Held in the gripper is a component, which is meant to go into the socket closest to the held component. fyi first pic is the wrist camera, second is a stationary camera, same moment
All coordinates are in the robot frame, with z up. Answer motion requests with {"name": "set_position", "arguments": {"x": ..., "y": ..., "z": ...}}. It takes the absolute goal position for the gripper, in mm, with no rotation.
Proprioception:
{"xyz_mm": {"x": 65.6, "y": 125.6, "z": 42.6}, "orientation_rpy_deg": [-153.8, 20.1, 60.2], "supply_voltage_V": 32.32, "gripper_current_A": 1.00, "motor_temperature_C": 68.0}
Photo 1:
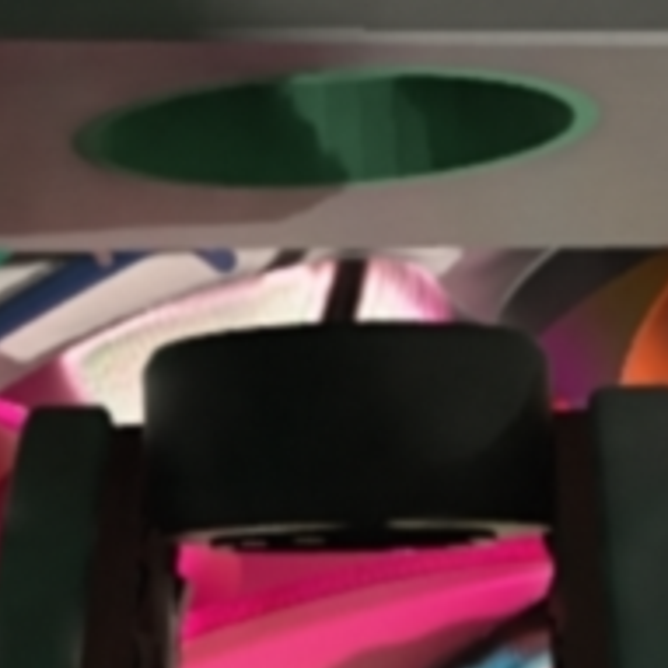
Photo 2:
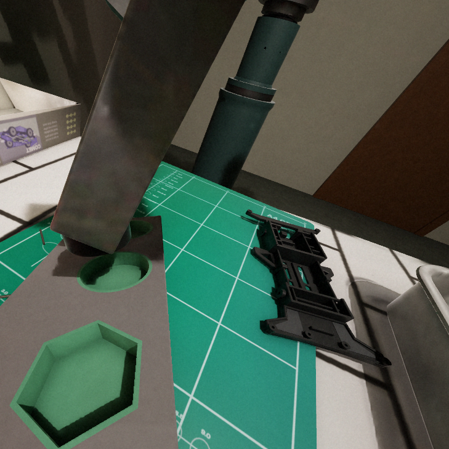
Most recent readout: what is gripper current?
1.00 A

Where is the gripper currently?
{"x": 65.6, "y": 125.6, "z": 42.6}
